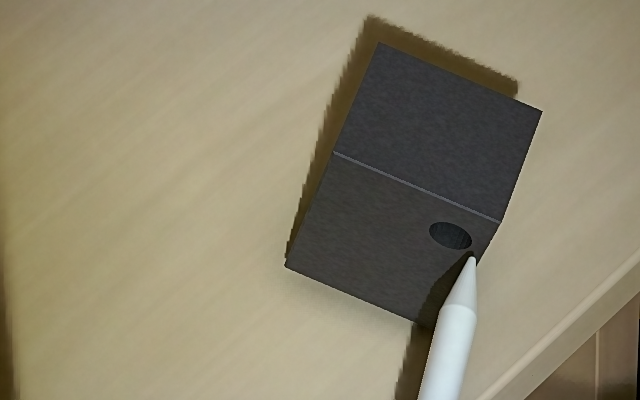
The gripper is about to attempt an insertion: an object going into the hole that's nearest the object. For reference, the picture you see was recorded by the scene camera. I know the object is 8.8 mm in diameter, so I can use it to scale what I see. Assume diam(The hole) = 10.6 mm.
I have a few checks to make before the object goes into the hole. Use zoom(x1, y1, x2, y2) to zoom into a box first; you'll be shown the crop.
zoom(390, 190, 550, 350)
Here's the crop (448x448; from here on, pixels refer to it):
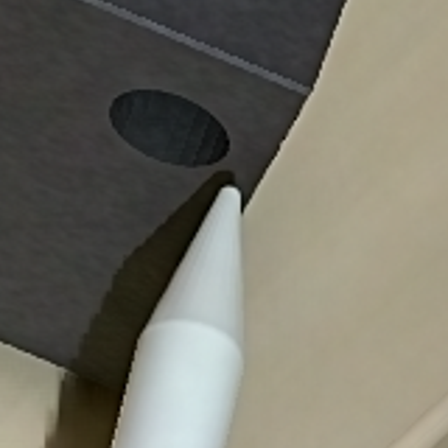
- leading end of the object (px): [230, 189]
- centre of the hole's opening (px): [169, 128]
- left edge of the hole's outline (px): [109, 106]
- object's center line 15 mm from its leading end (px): [195, 333]
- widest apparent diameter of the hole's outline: 127 px
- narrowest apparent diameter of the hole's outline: 68 px
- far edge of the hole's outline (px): [157, 160]
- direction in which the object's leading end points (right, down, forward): [0.23, -0.77, 0.59]
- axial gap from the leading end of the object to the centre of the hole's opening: 5.5 mm
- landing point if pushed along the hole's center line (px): [250, 137]
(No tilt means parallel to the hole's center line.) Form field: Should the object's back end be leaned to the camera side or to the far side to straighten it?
The back end should be leaned 4° to the far side.
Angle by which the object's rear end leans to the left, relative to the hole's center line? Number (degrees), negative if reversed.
-5
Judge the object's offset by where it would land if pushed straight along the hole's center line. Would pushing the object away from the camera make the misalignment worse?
No
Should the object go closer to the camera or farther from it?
Farther
